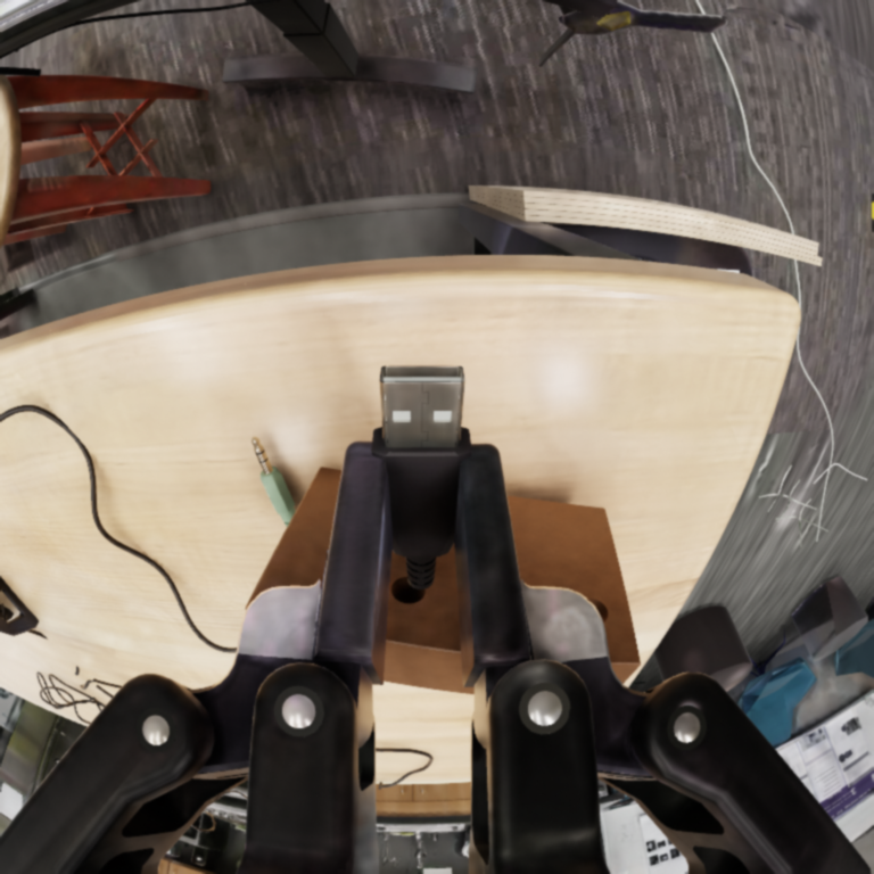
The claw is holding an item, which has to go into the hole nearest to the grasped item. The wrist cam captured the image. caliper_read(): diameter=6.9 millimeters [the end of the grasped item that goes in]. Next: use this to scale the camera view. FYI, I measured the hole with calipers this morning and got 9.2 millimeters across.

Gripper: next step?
Tilt the item's back end 3° right and 9° away from the camera, pivoting on its leading end. Move the item 3 mm left and 6 mm away from the camera. Then guide it straight in.
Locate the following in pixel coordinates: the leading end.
(420, 579)
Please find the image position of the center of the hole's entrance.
(408, 589)
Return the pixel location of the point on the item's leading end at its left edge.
(407, 578)
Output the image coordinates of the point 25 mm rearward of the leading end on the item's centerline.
(420, 514)
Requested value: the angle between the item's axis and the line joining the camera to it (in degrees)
30
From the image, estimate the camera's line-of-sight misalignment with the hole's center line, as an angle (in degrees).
37
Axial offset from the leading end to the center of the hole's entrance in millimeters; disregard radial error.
13 mm
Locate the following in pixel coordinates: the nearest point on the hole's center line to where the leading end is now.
(410, 559)
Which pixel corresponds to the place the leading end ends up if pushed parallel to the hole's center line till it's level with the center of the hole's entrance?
(417, 608)
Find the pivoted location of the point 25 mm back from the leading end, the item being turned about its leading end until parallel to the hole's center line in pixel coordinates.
(429, 501)
